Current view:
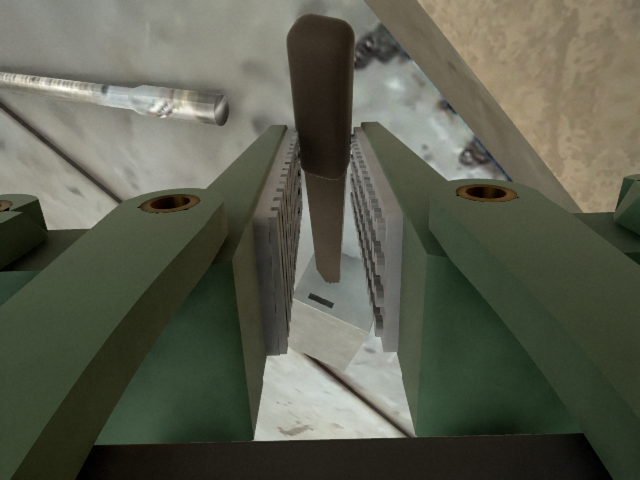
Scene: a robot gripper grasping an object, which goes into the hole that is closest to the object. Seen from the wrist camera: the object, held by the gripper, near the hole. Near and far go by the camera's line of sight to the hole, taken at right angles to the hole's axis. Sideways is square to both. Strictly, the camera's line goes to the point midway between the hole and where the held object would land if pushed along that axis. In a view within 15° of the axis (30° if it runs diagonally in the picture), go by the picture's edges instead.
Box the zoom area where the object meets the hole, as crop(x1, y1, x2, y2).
crop(270, 190, 410, 330)
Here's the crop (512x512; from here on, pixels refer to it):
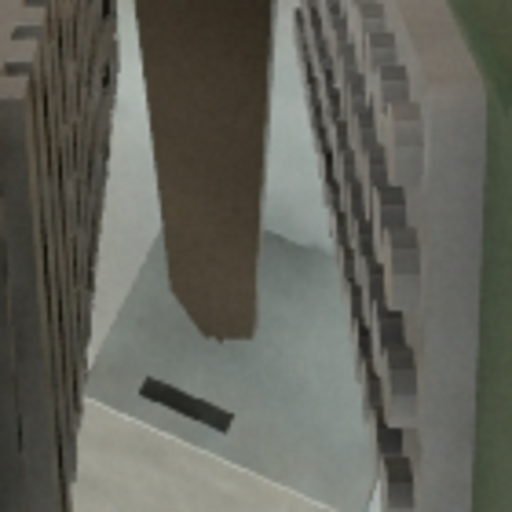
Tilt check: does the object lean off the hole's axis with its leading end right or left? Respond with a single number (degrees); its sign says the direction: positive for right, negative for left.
11
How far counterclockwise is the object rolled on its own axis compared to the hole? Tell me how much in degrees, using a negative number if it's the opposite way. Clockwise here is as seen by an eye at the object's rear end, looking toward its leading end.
1
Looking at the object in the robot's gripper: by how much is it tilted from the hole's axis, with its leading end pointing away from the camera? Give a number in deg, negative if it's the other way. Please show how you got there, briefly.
Leading end at [214, 334]
50 mm back along its center line: [205, 101]
If it were straight, that would be at [344, 42]
The difference has a component of 90.6 px toward the camera
At about 7.24 px/mm, that's 90.6 / 7.24 = 12.5 mm
Its rear end leans asin(12.5 / 50) = 14° that way, so its leading end points away from the camera
Final answer: 14
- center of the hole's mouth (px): [186, 404]
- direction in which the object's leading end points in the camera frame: [0.03, 0.51, 0.86]
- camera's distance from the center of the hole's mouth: 21.3 cm
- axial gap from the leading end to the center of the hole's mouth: 16.2 mm
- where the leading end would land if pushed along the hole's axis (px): [181, 407]
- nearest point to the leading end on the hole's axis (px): [218, 331]
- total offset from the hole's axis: 0.8 mm
